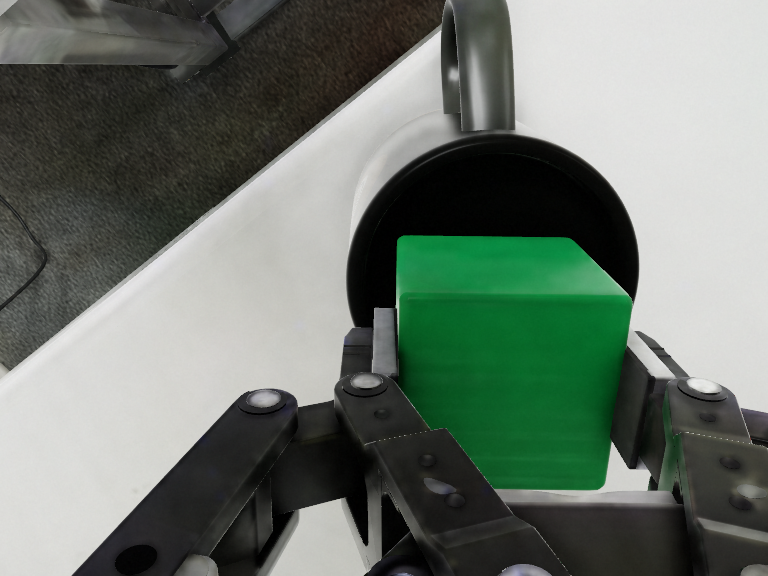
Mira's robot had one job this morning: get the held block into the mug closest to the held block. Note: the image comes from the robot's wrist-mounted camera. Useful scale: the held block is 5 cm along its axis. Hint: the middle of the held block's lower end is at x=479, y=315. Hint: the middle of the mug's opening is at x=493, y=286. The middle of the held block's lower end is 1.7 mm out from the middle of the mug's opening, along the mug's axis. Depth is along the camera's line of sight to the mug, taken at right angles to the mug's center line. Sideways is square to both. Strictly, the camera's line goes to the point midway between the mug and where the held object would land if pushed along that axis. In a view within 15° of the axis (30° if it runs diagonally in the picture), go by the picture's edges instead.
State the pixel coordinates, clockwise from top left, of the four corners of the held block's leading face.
x=397, y=233, x=572, y=236, x=554, y=391, x=394, y=388
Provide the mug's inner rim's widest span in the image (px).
269 px
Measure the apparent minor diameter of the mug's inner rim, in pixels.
245 px
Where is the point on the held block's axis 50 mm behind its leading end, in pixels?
x=509, y=401
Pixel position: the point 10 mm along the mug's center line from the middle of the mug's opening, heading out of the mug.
x=499, y=298
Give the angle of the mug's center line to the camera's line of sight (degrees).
22°
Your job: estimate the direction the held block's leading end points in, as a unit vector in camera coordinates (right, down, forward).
[0.01, -0.34, 0.94]
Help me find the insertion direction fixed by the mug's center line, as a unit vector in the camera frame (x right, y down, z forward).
[0.00, -0.33, 0.94]
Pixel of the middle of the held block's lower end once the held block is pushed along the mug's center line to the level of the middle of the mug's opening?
x=478, y=313
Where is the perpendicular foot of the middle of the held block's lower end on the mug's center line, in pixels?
x=494, y=288
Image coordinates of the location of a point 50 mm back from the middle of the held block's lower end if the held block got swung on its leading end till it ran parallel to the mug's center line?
x=511, y=400
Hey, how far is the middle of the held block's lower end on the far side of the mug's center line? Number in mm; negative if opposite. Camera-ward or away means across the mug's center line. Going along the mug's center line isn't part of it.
+6.1
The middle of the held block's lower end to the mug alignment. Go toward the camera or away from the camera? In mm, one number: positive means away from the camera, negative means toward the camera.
-6.1
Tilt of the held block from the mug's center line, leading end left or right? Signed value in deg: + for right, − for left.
+1
